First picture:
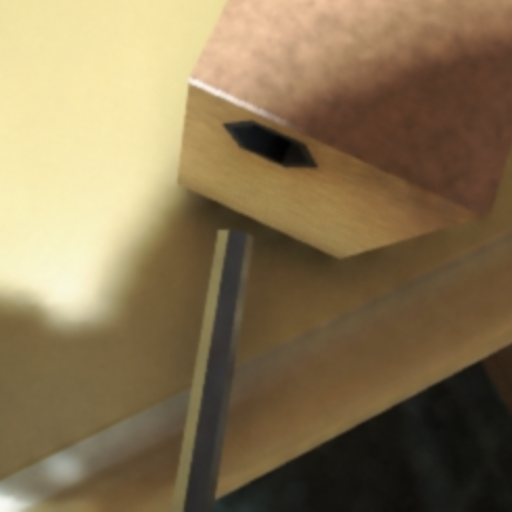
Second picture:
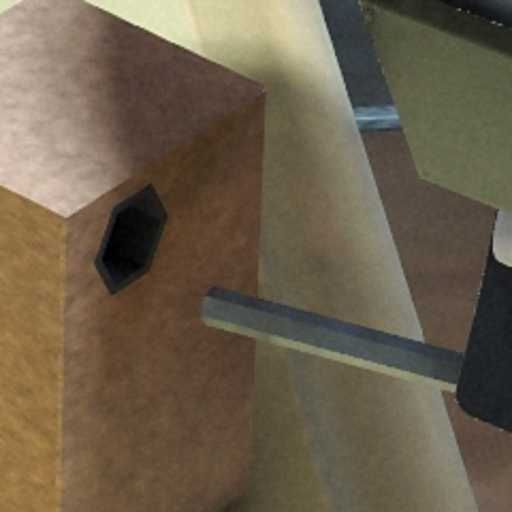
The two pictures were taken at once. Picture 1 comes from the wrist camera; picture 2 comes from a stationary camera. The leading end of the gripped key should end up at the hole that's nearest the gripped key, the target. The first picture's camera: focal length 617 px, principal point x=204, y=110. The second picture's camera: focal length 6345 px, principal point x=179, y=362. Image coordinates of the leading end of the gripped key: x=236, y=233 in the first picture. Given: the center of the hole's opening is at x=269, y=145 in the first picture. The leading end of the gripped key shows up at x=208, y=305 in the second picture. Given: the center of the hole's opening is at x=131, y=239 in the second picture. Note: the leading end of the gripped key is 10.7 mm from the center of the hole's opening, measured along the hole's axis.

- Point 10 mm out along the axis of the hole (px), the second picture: x=201, y=274
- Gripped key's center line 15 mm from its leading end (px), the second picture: x=333, y=339
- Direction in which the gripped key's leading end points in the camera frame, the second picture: [-0.90, -0.25, 0.35]
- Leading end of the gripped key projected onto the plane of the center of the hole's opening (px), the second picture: x=134, y=268
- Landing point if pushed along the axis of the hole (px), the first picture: x=269, y=156

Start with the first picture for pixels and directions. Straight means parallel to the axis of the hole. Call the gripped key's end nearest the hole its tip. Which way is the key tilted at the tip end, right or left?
Left

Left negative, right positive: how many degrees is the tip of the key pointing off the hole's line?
-14°

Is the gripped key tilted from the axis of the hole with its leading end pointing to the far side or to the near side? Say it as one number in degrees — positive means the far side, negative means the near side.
+1

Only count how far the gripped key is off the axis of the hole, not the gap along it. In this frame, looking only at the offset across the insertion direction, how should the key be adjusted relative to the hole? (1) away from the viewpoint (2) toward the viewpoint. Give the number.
2

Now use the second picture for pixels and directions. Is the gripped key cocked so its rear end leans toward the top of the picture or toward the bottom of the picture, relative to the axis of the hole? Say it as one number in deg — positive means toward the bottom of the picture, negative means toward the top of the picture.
-10

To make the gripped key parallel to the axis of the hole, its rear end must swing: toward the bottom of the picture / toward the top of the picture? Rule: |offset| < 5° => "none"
Down
